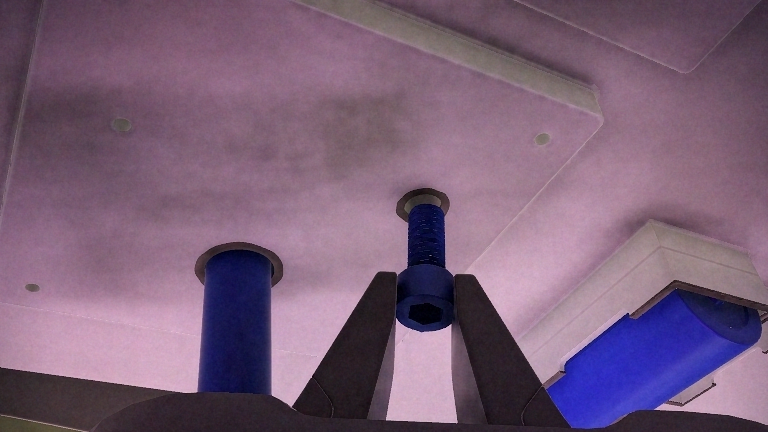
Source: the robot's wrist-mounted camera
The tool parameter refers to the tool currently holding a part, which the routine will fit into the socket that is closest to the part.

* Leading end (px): (426, 214)
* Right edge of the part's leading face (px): (444, 213)
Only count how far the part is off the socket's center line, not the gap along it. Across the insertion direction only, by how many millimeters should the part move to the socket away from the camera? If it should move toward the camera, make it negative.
+2 mm
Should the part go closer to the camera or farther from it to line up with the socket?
Farther
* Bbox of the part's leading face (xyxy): [408, 201, 444, 226]
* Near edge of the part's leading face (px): (424, 201)
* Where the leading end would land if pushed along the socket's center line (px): (424, 201)
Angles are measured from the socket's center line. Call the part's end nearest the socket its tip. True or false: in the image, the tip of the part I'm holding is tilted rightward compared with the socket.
True
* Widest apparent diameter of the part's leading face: 36 px
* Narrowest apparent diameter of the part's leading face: 25 px
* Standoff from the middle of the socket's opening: 4 mm
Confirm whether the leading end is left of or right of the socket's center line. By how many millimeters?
0 mm
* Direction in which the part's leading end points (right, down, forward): [0.06, -0.71, 0.70]
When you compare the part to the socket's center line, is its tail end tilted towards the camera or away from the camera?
Towards
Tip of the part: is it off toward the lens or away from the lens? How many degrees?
Away from the lens, 5°
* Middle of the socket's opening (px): (423, 207)
